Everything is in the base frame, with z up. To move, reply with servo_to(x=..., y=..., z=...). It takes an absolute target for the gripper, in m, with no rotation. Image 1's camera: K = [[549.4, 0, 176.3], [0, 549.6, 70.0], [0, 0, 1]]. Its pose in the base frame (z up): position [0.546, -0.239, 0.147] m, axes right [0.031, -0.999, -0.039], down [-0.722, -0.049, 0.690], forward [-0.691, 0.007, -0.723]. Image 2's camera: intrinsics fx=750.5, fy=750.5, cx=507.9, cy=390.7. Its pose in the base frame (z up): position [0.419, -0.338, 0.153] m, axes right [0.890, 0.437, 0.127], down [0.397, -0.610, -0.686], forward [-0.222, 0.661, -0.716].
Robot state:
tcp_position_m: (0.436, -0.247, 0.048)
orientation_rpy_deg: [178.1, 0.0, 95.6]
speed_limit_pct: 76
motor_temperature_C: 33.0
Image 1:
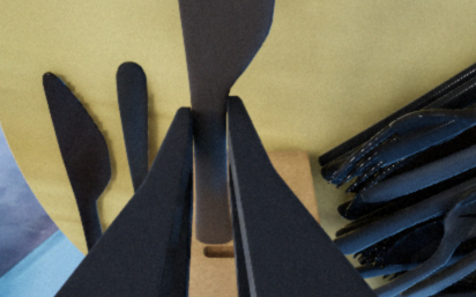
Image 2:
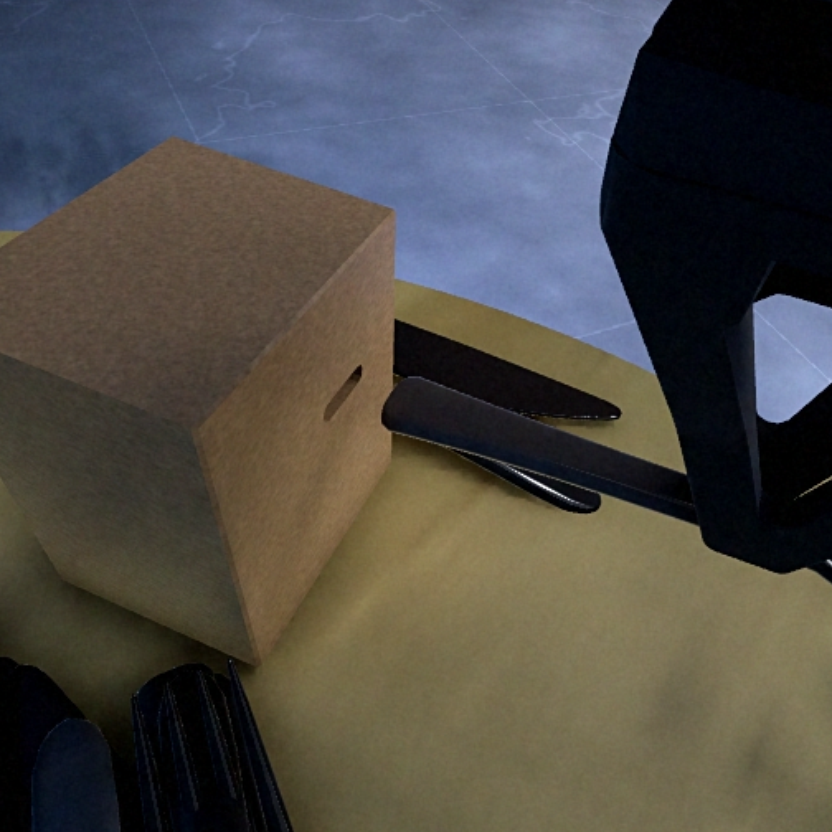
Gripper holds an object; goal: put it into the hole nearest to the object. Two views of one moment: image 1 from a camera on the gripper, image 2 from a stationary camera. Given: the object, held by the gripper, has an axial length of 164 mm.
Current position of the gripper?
(0.436, -0.247, 0.048)

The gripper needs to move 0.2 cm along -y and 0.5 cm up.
servo_to(x=0.436, y=-0.249, z=0.053)

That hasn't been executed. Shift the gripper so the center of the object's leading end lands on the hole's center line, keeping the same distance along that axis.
servo_to(x=0.436, y=-0.250, z=0.048)
